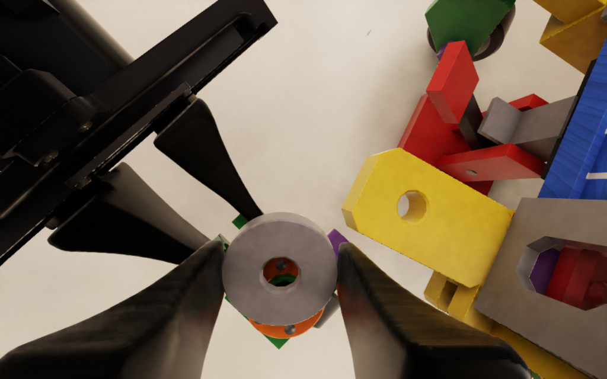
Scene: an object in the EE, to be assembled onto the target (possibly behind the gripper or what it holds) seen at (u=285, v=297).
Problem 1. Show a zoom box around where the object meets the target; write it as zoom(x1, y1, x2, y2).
zoom(140, 119, 400, 379)
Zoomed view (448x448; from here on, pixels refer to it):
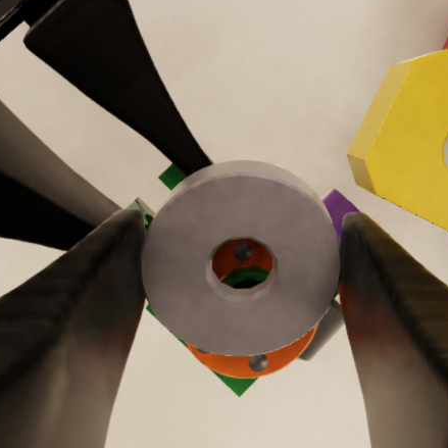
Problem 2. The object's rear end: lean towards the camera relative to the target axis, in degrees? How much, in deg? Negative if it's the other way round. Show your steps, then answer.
Leading end at x=243, y=248
10 mm back along its center line: x=242, y=268
If it were straight, that would be at x=245, y=259
The difference has a component of 8.6 px farther from the camera
At about 4.28 px/mm, that's 8.6 / 4.28 = 2.0 mm
Its rear end leans asin(2.0 / 10) = 12° that way, so its leading end points closer to the camera
Answer: -12
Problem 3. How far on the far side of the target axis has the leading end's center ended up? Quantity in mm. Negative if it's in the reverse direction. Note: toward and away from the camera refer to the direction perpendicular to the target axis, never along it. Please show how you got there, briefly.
Leading end at x=243, y=248, target at x=251, y=307
Gap along the axis ≈ 8.7 mm
Pushed straight on, it lands at x=241, y=239
Its miss has a component of 68.6 px closer to the camera
Scale that way ≈ 3.65 px/mm
Offset = 68.6 / 3.65 = 18.8 mm
Answer: -18.8
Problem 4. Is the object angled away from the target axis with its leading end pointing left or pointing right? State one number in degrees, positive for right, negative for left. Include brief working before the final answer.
Leading end at x=243, y=248
10 mm back along its center line: x=242, y=268
If it were straight, that would be at x=245, y=259
The difference has a component of 5.0 px left
At about 4.34 px/mm, that's 5.0 / 4.34 = 1.2 mm
Its rear end leans asin(1.2 / 10) = 7° that way, so its leading end points right
Answer: 7
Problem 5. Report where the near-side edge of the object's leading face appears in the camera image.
x=224, y=161
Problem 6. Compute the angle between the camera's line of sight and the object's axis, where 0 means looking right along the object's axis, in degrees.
28°
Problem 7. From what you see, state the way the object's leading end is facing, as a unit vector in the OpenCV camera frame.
[-0.06, -0.21, 0.98]
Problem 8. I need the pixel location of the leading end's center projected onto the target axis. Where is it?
x=253, y=321
